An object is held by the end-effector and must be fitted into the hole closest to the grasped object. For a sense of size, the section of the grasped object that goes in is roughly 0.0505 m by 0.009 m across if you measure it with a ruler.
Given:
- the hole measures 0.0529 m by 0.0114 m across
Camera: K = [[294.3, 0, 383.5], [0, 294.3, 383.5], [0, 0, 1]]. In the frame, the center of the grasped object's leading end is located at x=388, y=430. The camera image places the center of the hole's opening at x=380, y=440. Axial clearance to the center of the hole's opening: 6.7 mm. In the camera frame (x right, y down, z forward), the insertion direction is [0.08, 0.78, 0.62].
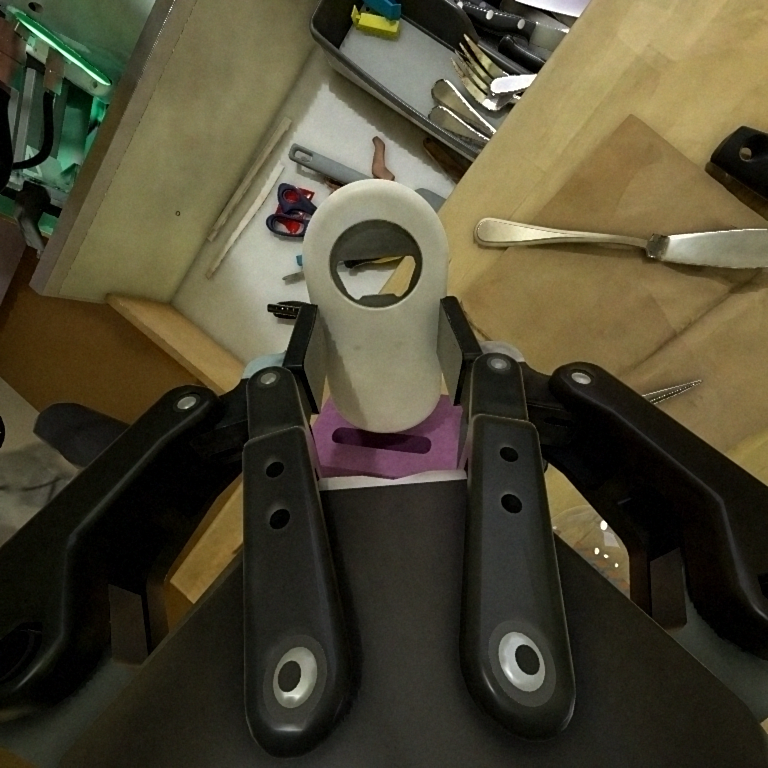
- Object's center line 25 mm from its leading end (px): x=385, y=391
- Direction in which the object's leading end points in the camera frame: [0.07, 0.80, 0.59]
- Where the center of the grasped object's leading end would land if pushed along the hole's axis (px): x=389, y=438
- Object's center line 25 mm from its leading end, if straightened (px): x=385, y=392
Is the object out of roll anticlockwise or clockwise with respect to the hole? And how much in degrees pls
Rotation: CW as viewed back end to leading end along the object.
14 degrees anticlockwise
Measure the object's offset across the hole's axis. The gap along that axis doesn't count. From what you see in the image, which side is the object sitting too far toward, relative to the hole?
The right
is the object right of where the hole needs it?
yes
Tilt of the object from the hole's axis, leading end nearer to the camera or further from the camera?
Nearer
